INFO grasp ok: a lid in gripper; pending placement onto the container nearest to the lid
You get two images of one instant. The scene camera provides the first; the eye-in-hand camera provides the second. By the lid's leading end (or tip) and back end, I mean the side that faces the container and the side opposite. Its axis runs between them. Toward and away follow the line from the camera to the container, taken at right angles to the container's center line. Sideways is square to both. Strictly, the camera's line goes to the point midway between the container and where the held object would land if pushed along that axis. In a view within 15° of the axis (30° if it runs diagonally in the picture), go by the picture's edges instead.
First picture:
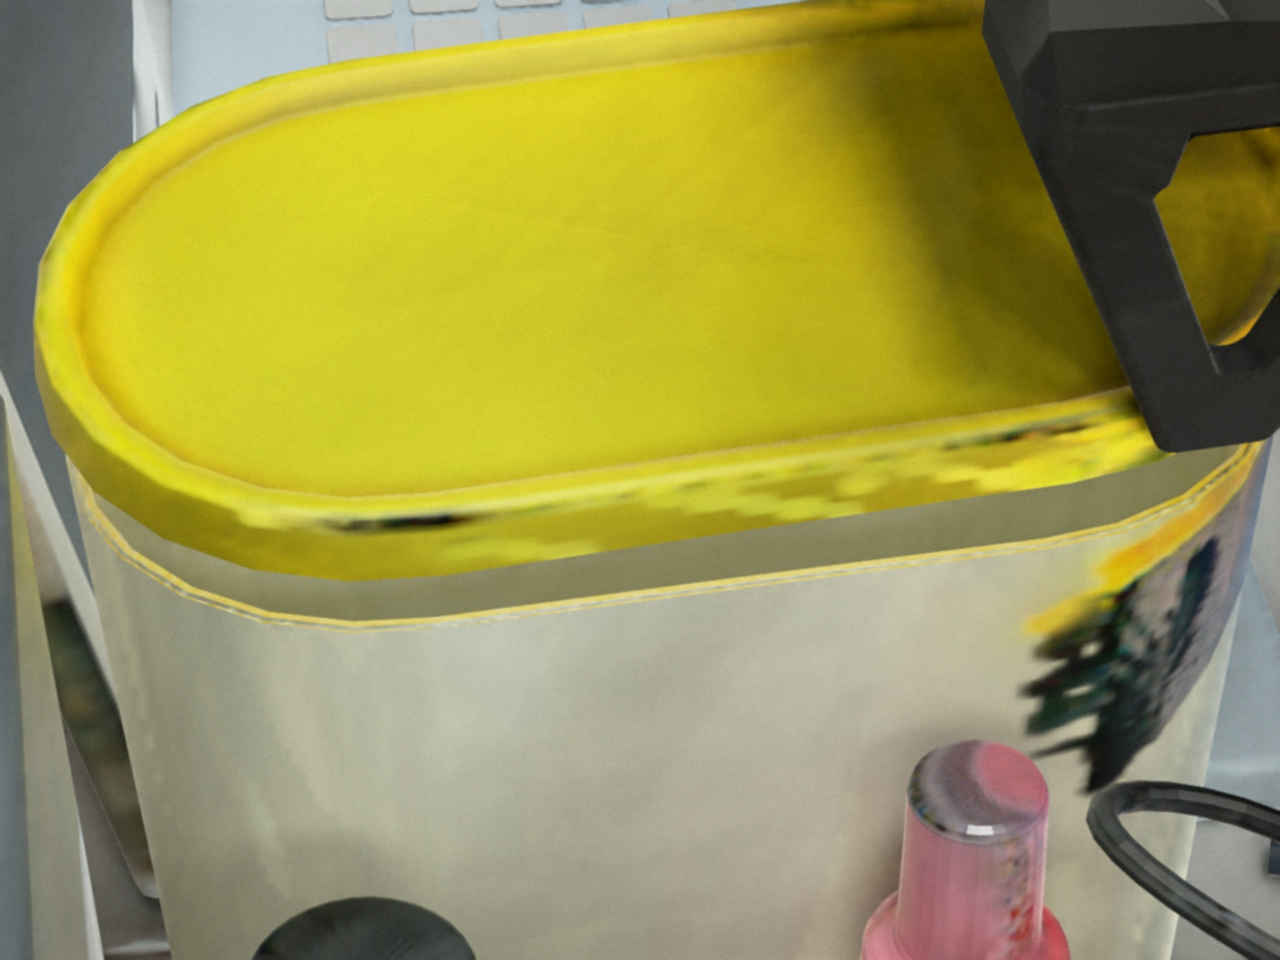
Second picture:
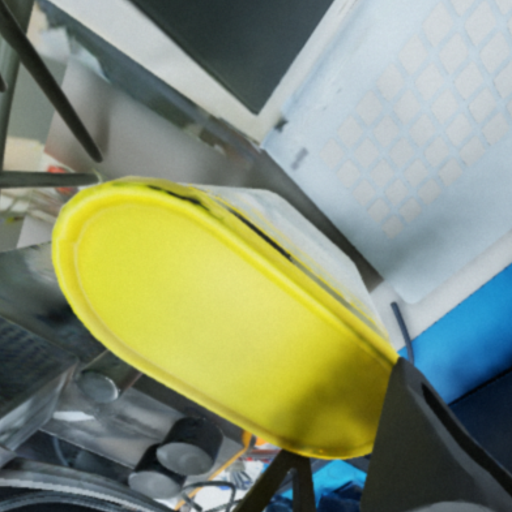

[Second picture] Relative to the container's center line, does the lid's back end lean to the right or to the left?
left
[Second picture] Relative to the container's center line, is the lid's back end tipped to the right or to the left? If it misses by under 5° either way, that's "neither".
neither
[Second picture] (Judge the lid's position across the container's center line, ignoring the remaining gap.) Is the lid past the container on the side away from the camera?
Yes
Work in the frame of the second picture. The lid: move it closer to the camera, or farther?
Closer
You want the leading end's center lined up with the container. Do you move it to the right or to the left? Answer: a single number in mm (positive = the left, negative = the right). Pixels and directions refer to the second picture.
0.4
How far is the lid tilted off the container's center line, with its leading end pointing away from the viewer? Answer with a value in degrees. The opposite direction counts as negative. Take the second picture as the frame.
-5
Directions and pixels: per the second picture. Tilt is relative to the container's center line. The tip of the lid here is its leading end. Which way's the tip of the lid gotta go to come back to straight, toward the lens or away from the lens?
Away
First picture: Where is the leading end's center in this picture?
[686, 292]
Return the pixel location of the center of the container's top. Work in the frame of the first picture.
[679, 381]
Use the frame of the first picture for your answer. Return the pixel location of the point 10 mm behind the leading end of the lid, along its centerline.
[686, 233]
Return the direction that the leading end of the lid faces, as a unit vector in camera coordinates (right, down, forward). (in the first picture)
[0.01, 0.70, 0.71]
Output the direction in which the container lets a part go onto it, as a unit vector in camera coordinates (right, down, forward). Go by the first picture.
[0.01, 0.77, 0.64]
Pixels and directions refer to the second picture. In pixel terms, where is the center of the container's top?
[264, 330]
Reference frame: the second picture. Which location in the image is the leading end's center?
[257, 349]
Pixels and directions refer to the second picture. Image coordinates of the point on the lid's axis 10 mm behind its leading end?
[251, 362]
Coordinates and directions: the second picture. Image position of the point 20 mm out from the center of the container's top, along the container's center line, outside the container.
[255, 352]
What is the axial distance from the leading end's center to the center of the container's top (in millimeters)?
15.2
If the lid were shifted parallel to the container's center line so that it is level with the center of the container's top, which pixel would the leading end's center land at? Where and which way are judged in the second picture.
[264, 332]
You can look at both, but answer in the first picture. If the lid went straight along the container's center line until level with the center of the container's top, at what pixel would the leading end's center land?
[686, 385]
